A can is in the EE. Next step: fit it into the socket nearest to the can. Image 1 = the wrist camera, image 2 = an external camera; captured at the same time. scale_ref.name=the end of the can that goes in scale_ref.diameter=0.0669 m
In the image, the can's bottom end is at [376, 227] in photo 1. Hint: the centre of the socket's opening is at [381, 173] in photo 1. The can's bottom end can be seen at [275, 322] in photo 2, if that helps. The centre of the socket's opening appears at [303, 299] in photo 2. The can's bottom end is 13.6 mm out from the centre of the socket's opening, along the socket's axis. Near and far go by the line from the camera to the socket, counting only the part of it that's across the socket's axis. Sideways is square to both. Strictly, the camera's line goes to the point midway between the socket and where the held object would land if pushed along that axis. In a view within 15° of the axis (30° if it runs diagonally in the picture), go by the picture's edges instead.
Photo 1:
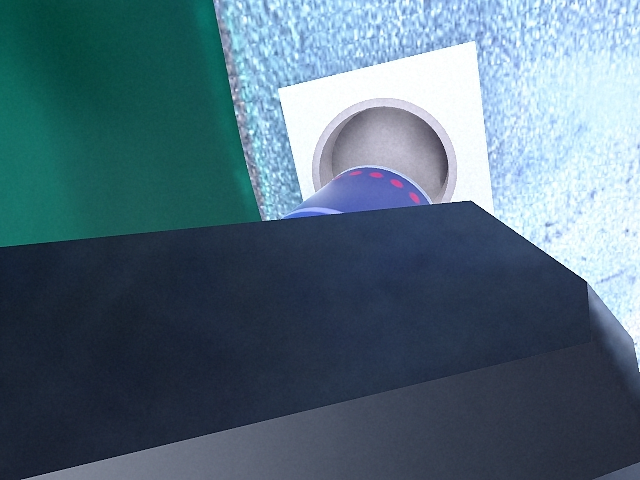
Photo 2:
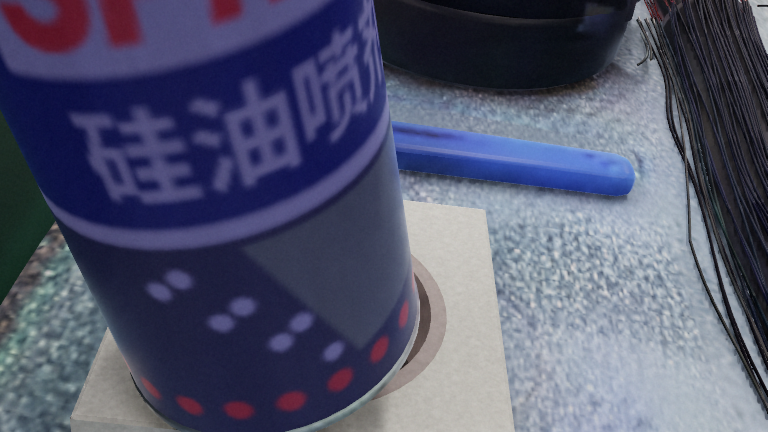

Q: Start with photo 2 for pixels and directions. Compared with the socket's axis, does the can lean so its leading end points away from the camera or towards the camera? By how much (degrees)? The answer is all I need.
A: away, 5 degrees
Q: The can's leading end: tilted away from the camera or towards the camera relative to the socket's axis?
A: away
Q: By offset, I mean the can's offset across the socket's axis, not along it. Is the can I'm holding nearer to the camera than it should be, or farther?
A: It's nearer than it should be.
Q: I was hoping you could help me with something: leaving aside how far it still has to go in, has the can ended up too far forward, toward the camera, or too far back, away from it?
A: forward
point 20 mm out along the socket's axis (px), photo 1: [376, 181]
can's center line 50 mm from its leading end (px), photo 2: [221, 148]
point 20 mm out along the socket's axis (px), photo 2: [309, 238]
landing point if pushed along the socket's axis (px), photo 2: [272, 364]
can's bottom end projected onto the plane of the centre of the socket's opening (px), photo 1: [380, 220]
